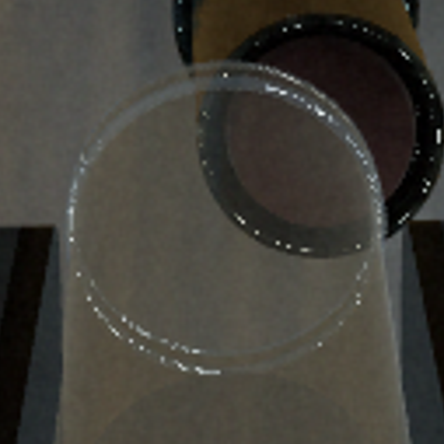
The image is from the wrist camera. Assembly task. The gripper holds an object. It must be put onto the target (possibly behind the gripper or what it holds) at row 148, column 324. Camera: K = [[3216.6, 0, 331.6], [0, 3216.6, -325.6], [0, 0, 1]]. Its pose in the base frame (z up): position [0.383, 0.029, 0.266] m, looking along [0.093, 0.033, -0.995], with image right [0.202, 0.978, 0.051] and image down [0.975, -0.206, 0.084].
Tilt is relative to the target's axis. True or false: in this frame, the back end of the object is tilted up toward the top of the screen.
False
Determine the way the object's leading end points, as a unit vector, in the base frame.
[-0.12, 0.03, -0.99]
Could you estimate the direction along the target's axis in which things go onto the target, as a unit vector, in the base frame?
[0.00, 0.00, -1.00]
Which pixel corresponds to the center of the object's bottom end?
[225, 209]
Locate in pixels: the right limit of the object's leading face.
[381, 207]
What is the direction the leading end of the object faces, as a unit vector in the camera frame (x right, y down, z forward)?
[-0.04, -0.21, 0.98]
